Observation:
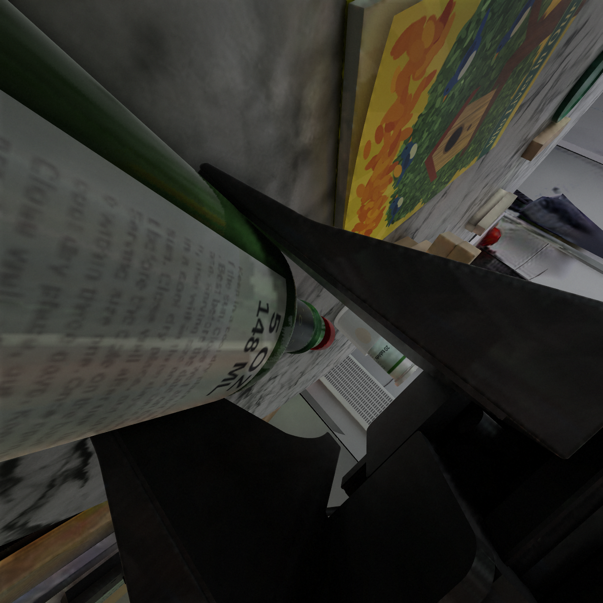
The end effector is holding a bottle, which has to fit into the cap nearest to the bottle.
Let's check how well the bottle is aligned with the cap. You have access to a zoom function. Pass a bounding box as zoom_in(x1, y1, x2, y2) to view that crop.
zoom_in(210, 240, 370, 400)
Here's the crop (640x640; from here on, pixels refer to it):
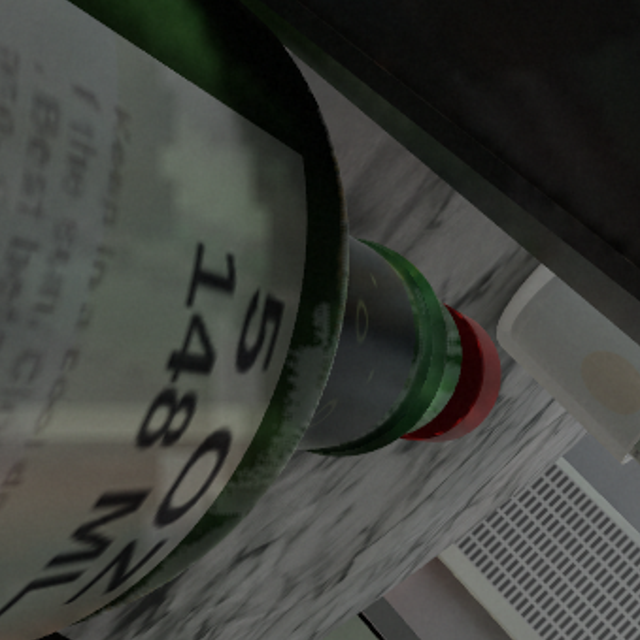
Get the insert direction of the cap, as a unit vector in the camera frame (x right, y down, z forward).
[0.33, 0.20, 0.92]
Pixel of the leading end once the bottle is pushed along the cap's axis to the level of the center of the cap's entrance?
(436, 373)
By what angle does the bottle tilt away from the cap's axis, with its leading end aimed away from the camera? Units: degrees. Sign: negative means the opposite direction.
1
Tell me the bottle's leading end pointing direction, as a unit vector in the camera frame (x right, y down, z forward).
[0.32, 0.17, 0.93]
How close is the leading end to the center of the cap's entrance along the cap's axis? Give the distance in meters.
0.027 m
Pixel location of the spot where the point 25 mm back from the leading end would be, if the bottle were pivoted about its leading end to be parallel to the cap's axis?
(317, 335)
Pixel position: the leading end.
(383, 356)
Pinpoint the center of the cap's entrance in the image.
(414, 368)
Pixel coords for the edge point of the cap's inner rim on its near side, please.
(478, 388)
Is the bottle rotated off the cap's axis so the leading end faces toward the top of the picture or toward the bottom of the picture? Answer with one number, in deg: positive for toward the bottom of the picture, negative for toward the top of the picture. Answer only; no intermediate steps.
-1
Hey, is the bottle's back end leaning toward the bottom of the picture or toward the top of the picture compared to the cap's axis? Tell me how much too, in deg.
down, 1°
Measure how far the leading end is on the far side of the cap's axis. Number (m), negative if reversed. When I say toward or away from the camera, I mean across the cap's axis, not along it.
-0.004
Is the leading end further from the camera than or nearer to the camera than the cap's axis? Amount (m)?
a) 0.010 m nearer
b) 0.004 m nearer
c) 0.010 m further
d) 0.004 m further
b
